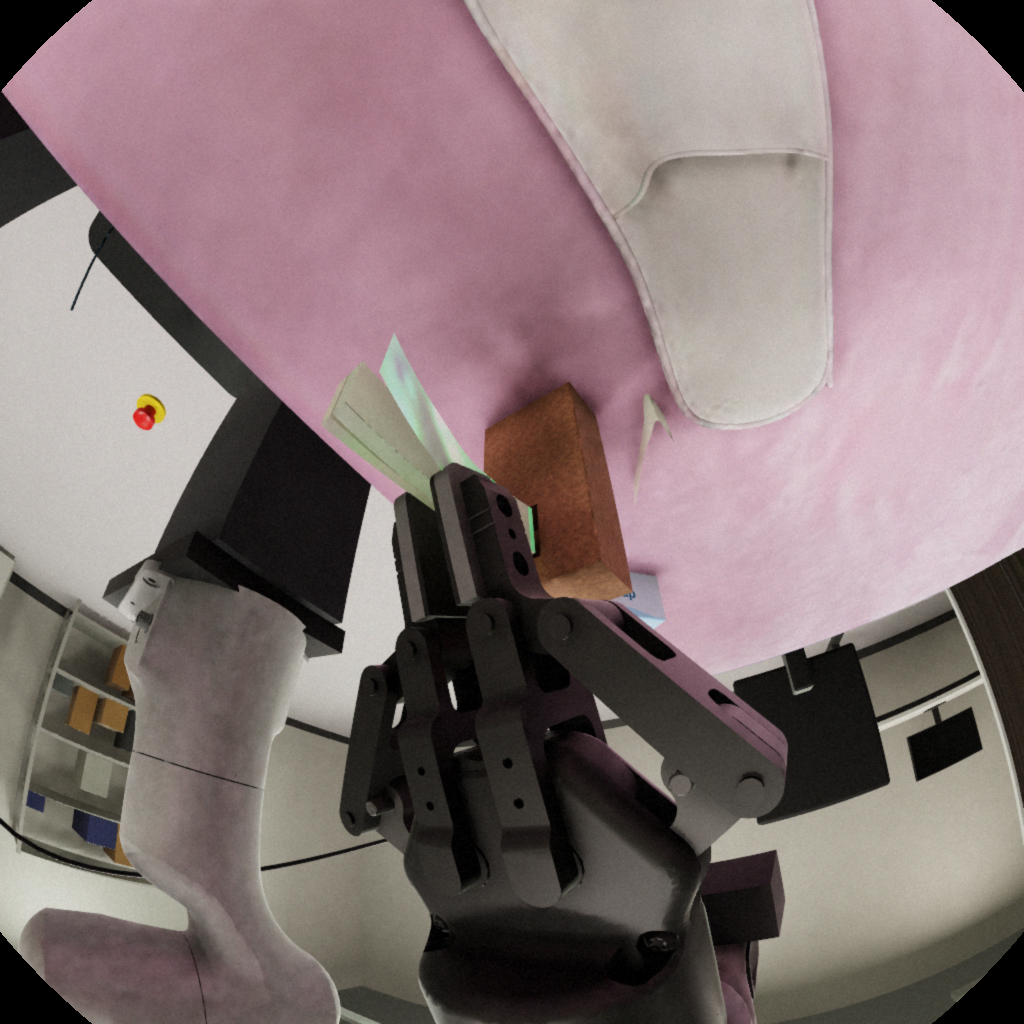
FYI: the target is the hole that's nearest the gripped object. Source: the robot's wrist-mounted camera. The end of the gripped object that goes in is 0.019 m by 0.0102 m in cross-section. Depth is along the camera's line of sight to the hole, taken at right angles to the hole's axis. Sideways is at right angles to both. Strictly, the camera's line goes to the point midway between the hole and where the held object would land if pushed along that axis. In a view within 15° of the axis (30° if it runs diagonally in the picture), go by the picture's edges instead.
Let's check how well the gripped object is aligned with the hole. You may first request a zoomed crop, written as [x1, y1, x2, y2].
[370, 390, 610, 630]
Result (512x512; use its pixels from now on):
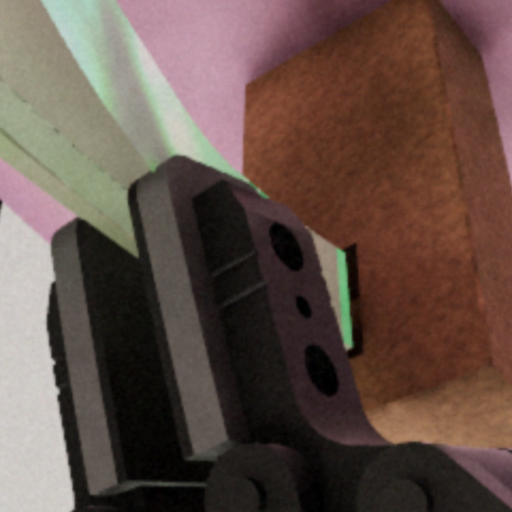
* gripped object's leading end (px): (324, 310)
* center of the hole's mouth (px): (326, 310)
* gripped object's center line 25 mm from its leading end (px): (221, 226)
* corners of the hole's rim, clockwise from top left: (292, 273), (356, 243), (363, 353), (294, 381)
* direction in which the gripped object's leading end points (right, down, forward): [0.60, 0.51, 0.62]
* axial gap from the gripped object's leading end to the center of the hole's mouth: 2.8 mm
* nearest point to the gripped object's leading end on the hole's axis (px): (315, 302)
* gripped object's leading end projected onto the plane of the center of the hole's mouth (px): (334, 318)
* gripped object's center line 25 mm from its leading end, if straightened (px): (222, 228)
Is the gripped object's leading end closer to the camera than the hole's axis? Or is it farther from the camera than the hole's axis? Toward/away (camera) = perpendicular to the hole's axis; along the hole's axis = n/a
closer
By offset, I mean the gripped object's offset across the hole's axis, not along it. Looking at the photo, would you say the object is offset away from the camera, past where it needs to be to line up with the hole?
No
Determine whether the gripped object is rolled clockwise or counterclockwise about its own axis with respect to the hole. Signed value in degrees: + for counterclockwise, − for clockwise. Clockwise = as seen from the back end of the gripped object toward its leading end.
+2
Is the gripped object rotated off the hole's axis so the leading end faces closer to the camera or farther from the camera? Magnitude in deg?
1° closer
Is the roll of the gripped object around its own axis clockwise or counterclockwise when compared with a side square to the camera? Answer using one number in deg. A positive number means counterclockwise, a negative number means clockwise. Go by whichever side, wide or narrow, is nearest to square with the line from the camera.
-36
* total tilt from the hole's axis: 1°
